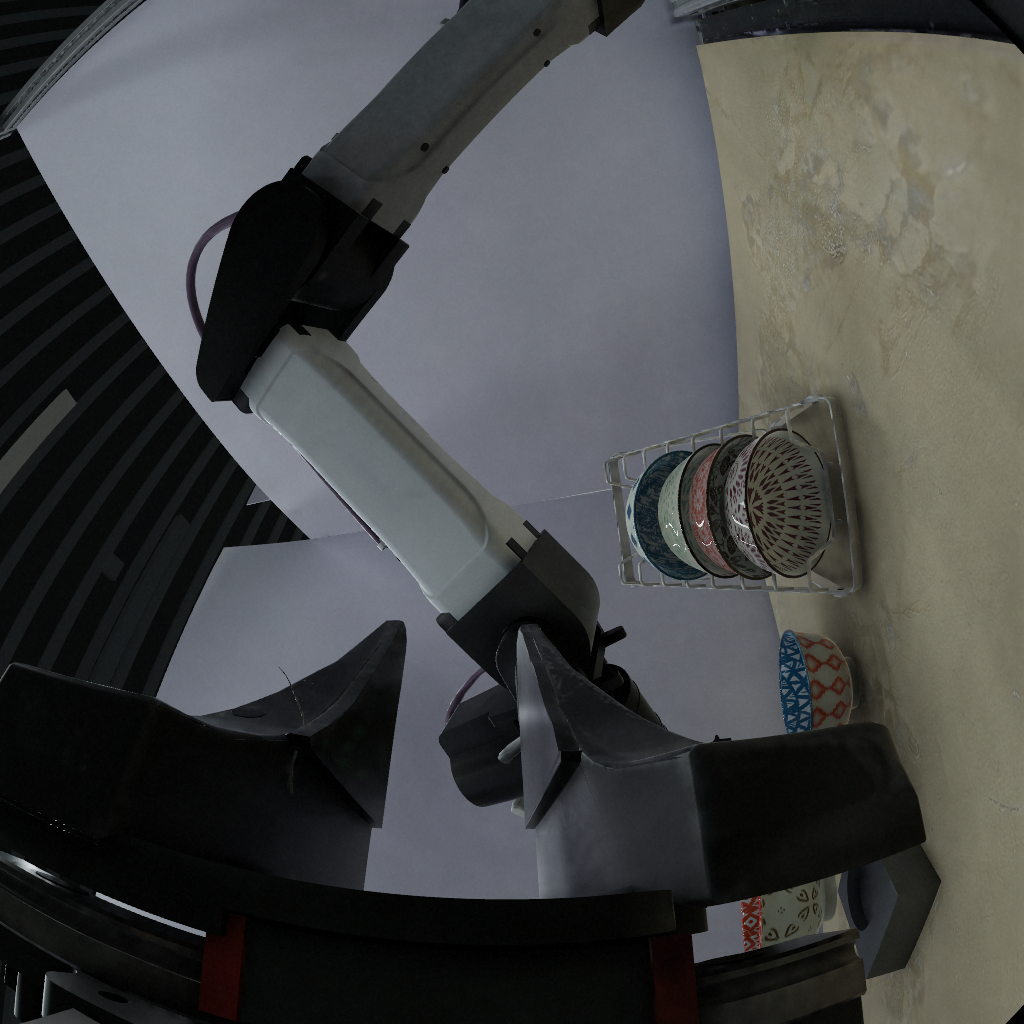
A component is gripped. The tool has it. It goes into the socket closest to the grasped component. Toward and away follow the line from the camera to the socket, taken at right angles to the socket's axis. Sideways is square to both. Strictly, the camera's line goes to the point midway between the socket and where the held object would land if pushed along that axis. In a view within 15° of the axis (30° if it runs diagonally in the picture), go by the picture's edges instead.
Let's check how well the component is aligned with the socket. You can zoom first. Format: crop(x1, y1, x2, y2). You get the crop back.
crop(760, 770, 1000, 1010)
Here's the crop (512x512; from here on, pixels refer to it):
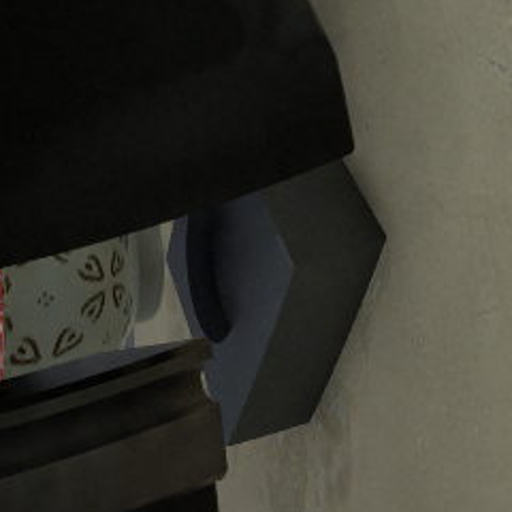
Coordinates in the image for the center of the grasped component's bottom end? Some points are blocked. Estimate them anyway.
x=146, y=253
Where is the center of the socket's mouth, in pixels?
x=210, y=265
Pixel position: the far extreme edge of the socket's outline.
x=187, y=270
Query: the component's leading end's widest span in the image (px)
135 px
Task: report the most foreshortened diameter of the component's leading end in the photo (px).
35 px
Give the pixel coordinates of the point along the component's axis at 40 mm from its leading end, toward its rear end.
x=31, y=276
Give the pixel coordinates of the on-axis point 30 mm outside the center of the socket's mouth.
x=132, y=284
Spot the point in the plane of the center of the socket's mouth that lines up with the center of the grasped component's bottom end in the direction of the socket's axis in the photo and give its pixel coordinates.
x=230, y=232
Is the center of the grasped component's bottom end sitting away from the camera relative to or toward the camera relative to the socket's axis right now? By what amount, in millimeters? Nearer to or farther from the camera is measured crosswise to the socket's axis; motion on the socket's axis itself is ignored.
Unclear from this view: somewhere between 32 mm toward and 20 mm toward. I'd look again from closer, or from another side.
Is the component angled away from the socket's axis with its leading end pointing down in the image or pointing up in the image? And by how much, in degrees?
0°
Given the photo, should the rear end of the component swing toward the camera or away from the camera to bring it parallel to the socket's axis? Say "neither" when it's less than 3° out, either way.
neither
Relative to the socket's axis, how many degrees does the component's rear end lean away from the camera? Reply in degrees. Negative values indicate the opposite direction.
1
